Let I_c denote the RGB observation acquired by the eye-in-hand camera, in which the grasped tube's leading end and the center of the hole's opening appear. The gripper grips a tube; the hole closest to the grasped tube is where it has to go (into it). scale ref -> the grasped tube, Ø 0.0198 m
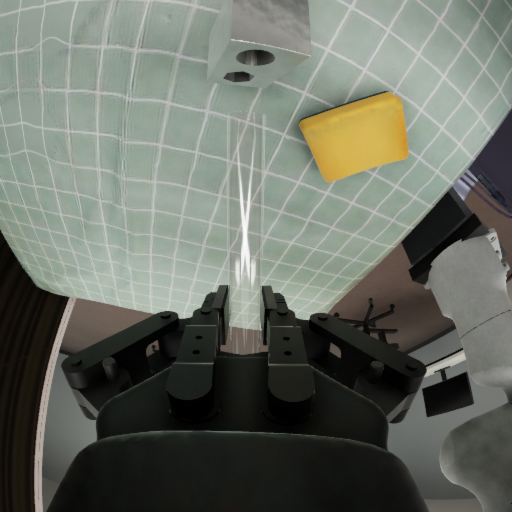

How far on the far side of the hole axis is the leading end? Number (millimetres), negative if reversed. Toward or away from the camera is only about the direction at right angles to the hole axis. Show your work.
Leading end at [246, 115], hole at [255, 58]
Gap along the axis ≈ 33.9 mm
Pushed straight in, it lands at [247, 59]
Its miss has a component of 1.7 px away from the camera
Scale that way ≈ 0.76 px/mm
Offset = 1.7 / 0.76 = 2.2 mm
=> 2.2

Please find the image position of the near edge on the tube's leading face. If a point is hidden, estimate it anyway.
[246, 110]

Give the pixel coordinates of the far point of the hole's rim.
[255, 65]

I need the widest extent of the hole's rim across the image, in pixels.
39

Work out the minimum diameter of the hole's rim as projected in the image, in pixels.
16

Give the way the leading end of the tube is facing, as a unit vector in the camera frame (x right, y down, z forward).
[0.02, -0.94, -0.33]

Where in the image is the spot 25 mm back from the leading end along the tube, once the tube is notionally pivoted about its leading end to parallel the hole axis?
[246, 160]
